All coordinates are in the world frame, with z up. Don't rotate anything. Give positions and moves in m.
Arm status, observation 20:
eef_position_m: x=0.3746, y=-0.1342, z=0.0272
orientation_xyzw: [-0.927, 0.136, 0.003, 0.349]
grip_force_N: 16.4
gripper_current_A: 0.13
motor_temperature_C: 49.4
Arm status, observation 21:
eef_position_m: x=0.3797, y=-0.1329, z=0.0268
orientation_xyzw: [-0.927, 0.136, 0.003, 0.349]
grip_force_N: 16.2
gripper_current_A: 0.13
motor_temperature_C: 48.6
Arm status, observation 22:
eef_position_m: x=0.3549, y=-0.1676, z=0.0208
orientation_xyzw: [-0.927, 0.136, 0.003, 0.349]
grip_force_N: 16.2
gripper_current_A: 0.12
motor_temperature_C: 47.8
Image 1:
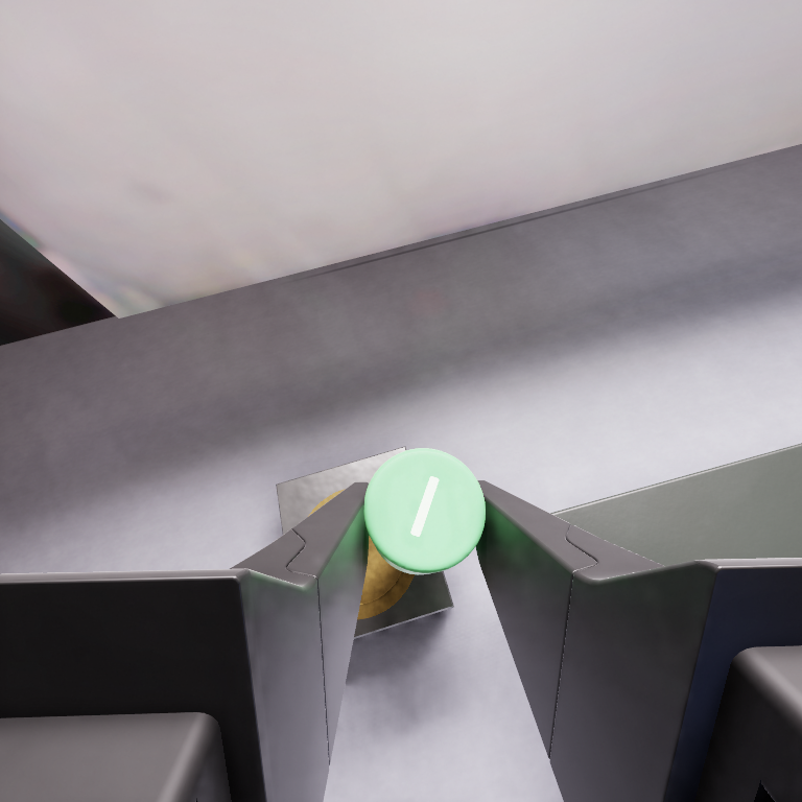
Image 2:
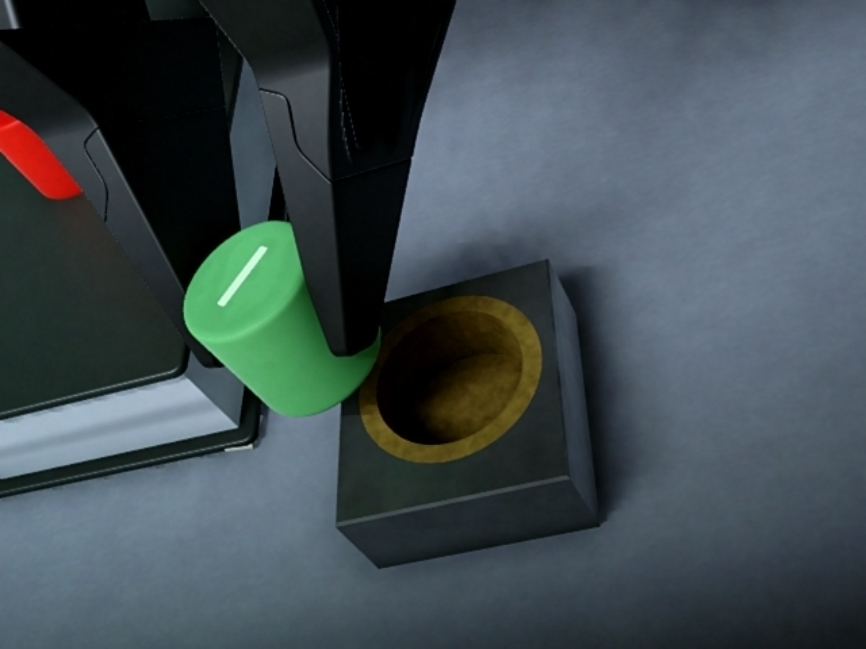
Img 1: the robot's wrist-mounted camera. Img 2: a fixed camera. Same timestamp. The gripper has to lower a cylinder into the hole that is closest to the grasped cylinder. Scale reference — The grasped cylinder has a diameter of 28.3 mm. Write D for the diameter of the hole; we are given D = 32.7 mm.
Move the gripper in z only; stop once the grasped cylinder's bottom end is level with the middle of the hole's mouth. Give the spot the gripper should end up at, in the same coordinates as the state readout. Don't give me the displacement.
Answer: x=0.3549, y=-0.1676, z=0.0057

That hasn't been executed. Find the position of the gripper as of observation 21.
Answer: x=0.3797, y=-0.1329, z=0.0268

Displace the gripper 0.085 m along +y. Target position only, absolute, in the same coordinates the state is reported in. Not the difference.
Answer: x=0.3549, y=-0.0826, z=0.0208
